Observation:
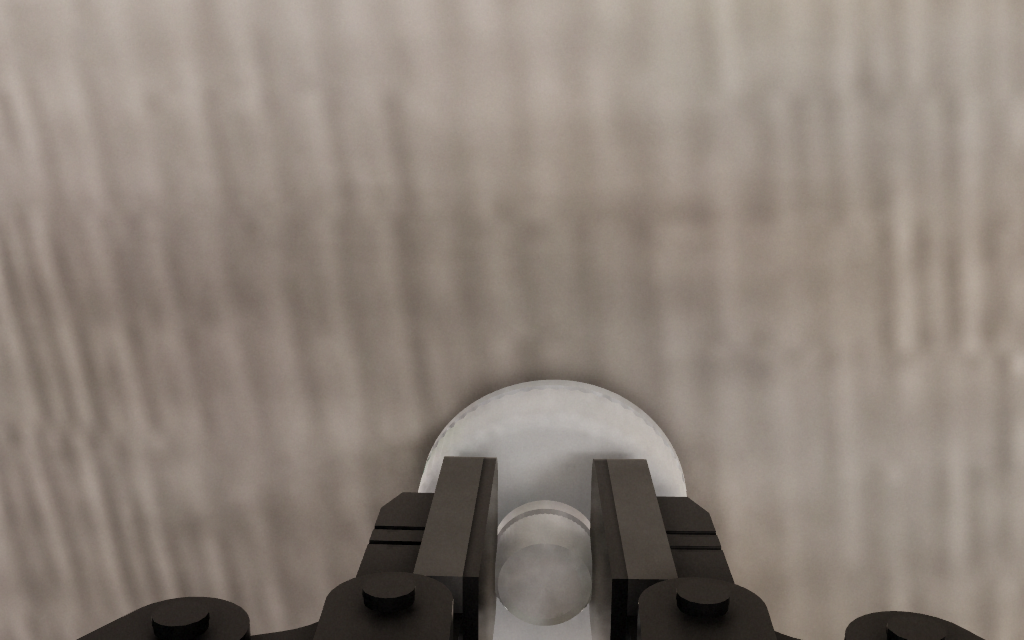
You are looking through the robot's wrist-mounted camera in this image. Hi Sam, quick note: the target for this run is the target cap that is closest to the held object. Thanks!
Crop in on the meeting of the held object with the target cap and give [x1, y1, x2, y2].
[260, 50, 850, 640]
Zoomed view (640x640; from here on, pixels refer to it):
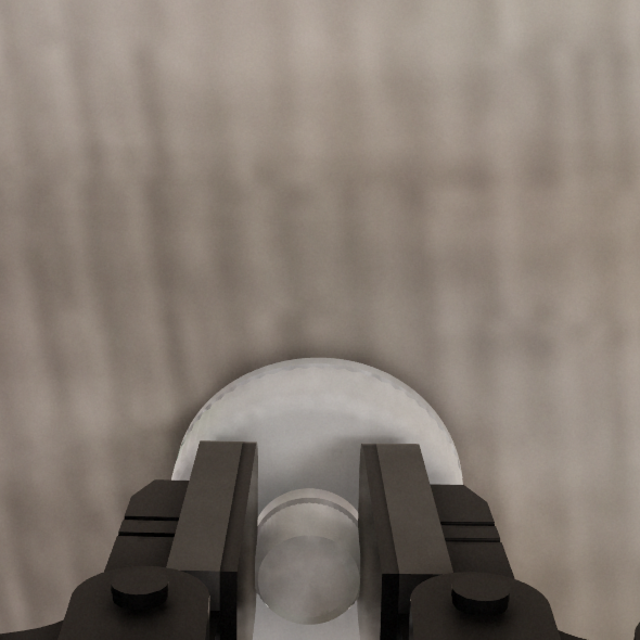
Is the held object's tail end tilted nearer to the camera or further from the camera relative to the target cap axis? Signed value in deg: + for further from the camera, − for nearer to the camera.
-2
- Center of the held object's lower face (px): (309, 539)
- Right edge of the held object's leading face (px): (366, 542)
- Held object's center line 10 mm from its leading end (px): (308, 579)
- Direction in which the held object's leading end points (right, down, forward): [0.04, -0.30, 0.95]
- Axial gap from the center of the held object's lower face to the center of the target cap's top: 1 mm
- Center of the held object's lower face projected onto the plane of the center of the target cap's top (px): (309, 534)
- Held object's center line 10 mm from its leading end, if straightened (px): (307, 581)
